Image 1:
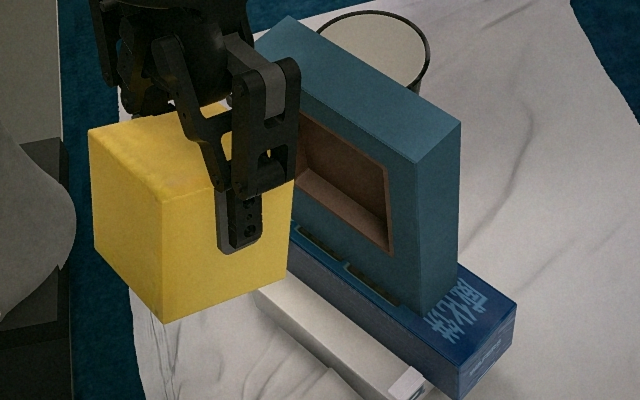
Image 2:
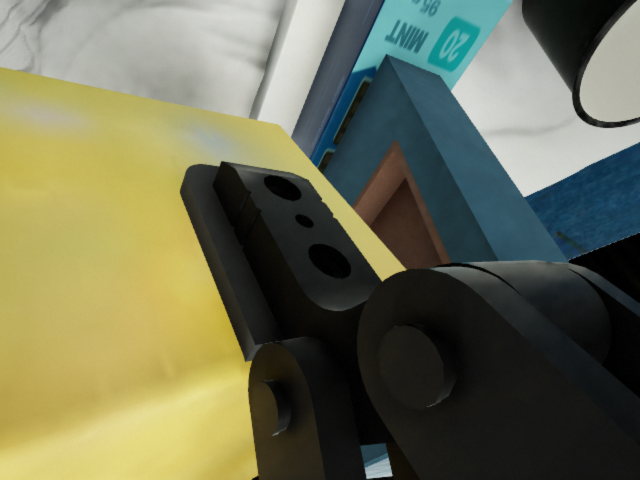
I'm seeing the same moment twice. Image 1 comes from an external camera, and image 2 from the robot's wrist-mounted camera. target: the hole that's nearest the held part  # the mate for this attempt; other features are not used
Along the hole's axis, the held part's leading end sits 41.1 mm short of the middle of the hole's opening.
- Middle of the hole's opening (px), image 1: (333, 175)
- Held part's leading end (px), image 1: (251, 187)
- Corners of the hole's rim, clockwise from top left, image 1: (273, 93), (382, 168), (390, 253), (292, 181)
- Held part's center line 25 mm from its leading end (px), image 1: (208, 201)
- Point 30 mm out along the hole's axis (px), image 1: (293, 211)
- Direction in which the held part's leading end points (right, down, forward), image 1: [0.78, -0.28, 0.55]
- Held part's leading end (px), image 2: (289, 289)
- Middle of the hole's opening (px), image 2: (369, 281)
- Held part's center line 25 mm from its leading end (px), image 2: (212, 302)
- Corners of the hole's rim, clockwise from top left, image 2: (394, 149), (466, 321), (344, 409), (320, 260)
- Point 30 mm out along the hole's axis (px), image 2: (299, 272)
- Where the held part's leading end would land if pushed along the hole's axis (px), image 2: (403, 301)
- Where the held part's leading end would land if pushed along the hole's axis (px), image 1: (307, 138)

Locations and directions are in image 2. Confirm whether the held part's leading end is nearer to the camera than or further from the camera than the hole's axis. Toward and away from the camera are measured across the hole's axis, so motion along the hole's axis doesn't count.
Nearer

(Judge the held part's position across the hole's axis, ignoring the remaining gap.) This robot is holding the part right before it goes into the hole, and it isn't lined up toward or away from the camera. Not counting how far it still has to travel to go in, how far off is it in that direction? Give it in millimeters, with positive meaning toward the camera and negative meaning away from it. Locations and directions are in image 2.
+24.0 mm

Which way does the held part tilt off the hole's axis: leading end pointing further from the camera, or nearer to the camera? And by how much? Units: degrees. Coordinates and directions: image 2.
20.2° further

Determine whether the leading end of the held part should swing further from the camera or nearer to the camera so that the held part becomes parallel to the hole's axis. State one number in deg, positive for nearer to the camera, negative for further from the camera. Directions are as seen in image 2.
20.2

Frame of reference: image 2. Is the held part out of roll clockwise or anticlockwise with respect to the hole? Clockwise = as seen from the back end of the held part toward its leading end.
Anticlockwise

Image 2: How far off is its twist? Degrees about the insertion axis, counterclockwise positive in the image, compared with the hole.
+8.5

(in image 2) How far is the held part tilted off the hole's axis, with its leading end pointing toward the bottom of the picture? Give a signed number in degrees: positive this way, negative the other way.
-12.0

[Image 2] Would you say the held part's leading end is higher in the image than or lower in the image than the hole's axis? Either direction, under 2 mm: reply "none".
Lower
